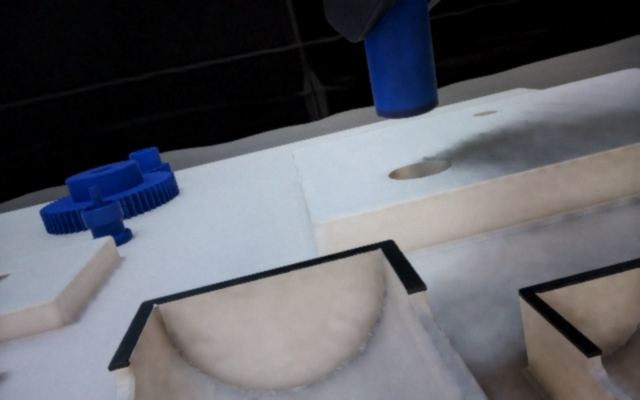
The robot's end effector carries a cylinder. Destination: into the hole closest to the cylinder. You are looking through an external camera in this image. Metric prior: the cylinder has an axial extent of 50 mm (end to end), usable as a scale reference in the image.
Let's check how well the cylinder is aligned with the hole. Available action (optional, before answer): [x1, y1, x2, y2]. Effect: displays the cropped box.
[230, 0, 500, 270]
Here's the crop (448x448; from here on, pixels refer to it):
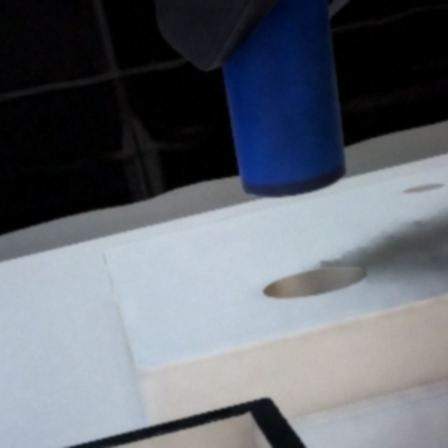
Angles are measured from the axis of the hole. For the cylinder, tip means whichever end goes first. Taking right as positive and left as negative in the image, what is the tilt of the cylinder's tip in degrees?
-2°
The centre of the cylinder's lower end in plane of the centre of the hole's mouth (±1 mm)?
No
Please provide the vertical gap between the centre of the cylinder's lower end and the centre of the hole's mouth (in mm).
17.0 mm
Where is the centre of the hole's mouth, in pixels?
(314, 281)
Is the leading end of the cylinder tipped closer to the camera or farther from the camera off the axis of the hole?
Farther
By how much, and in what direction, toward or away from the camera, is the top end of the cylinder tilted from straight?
8° toward the camera
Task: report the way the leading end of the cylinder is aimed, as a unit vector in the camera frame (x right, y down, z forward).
[0.20, 0.90, 0.39]
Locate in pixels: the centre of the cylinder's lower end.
(294, 181)
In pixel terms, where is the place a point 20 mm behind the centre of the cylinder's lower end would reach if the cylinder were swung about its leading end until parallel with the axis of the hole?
(270, 50)
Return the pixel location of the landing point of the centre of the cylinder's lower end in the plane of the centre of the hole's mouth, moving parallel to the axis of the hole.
(312, 285)
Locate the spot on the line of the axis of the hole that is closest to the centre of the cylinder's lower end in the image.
(295, 179)
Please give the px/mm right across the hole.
6.2
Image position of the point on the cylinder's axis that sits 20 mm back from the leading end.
(275, 50)
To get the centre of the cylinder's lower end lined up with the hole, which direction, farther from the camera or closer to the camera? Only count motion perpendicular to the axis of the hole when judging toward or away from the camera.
Farther
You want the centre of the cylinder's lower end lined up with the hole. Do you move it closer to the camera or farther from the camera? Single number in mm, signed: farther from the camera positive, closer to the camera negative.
+2.6
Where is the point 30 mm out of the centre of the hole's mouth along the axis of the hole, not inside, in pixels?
(280, 96)
